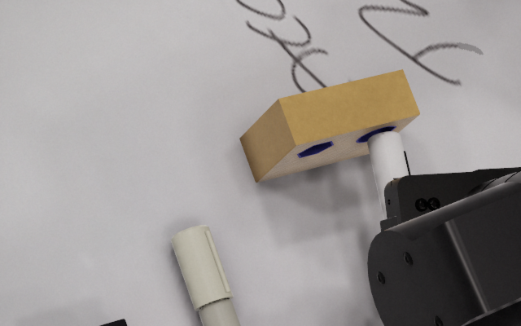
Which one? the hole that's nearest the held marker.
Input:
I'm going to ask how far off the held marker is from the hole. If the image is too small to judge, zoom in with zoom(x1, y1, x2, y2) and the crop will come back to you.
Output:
zoom(330, 100, 430, 200)
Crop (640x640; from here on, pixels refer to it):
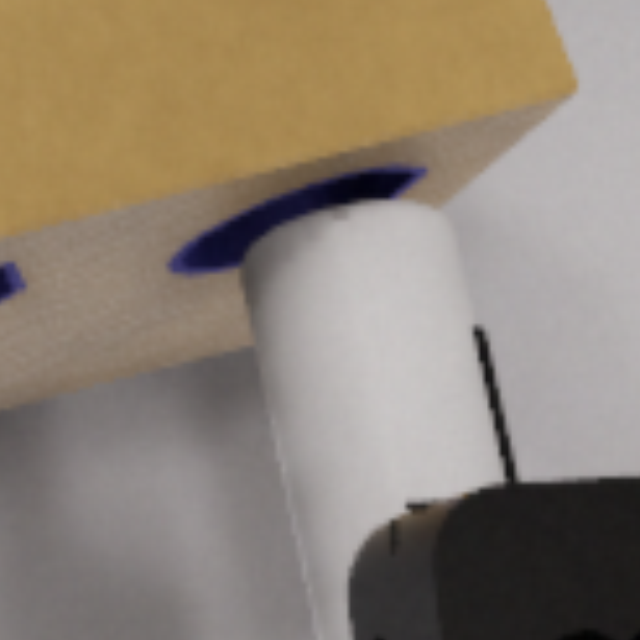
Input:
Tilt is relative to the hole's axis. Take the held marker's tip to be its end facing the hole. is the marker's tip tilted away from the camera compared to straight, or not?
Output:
yes
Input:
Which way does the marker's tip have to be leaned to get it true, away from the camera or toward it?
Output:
Toward
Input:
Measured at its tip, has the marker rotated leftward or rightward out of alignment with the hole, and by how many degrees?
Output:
Rightward, 8°
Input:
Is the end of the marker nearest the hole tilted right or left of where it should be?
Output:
right
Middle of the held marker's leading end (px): (342, 232)
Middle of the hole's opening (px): (298, 218)
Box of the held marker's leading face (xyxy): [236, 191, 448, 273]
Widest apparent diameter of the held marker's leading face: 216 px
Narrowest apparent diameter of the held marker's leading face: 67 px
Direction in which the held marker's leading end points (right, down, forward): [-0.18, -0.93, 0.31]
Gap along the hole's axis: 2.8 mm
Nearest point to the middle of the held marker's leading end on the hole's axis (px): (310, 251)
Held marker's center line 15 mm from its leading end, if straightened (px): (410, 410)
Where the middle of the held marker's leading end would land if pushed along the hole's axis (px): (329, 200)
